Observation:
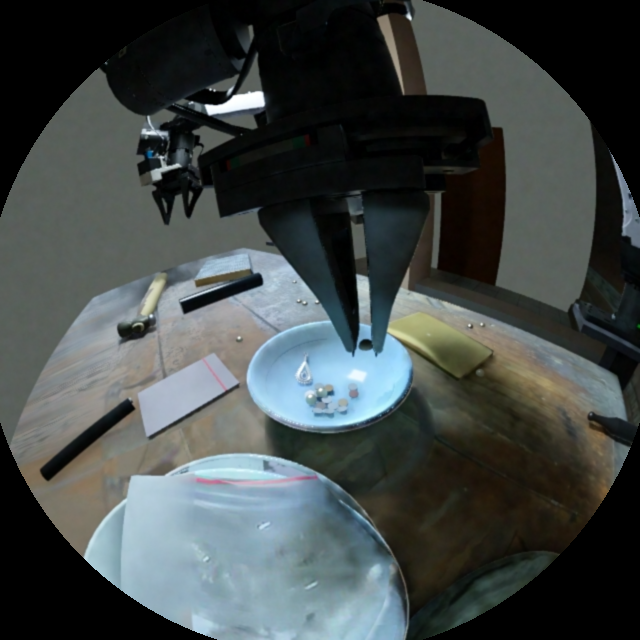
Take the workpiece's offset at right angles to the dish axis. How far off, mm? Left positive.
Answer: -19 mm
